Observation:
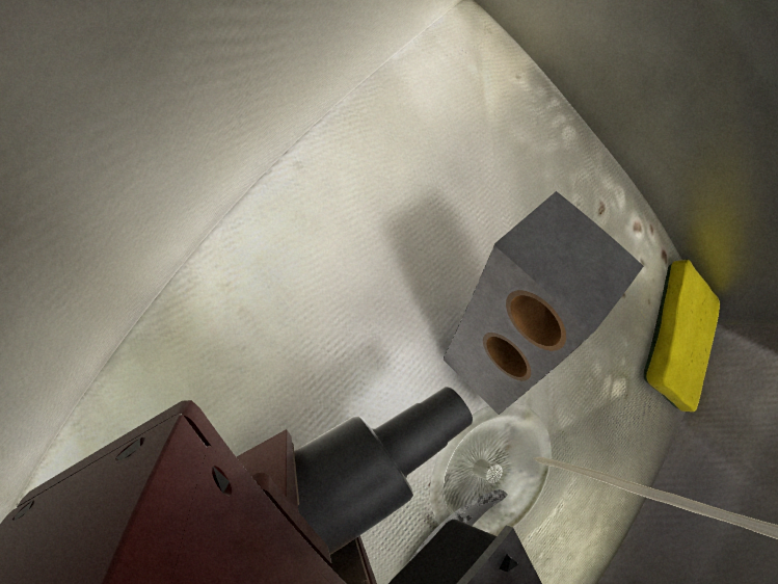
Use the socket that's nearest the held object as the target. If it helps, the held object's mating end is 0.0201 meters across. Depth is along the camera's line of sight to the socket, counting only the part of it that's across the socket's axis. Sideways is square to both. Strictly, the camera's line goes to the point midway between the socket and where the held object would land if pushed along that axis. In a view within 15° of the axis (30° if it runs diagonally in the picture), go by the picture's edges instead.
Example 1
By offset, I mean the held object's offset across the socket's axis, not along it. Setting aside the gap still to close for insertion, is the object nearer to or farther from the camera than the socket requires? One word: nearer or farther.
nearer

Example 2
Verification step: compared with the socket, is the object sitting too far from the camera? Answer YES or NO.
NO

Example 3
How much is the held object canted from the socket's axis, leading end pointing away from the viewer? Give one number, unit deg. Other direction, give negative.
-4

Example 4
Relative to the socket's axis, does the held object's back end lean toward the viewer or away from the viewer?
away

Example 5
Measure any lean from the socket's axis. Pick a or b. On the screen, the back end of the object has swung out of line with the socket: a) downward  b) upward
b

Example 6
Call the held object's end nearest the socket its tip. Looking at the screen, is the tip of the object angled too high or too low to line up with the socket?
Too low
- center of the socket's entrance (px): [506, 357]
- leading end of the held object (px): [459, 404]
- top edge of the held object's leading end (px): [445, 385]
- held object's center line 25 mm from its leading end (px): [404, 443]
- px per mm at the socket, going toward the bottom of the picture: 2.4
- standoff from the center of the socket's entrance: 0.0317 m
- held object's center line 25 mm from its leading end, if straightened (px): [410, 449]
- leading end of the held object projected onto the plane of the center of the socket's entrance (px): [513, 350]
